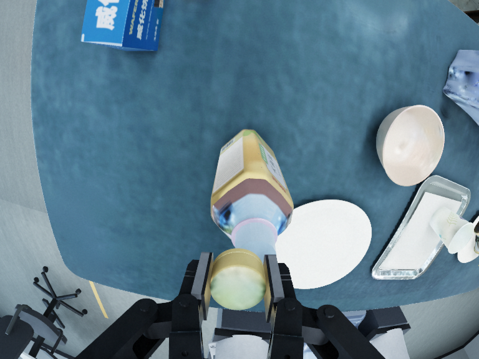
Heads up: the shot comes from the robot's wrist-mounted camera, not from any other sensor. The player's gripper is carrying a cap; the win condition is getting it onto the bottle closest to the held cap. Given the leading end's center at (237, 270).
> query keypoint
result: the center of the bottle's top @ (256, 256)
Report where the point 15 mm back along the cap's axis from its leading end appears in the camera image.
(237, 283)

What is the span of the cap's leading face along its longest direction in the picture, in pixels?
51

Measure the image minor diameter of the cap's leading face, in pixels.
43

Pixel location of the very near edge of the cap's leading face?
(236, 247)

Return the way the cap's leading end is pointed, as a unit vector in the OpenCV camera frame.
[0.00, -0.17, 0.99]

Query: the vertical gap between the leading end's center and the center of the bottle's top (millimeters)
13

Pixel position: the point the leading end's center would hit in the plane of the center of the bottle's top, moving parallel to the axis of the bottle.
(238, 256)

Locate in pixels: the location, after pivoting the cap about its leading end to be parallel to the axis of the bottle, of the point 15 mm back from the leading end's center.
(237, 288)

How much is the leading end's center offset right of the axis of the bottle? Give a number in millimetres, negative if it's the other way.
-12

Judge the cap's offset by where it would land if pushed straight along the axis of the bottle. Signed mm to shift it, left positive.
-12 mm

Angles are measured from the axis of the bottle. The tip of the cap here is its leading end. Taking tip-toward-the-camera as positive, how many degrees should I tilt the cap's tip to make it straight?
15.2 degrees

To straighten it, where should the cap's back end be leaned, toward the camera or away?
It should be leaned away from the camera.

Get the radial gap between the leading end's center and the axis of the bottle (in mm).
12
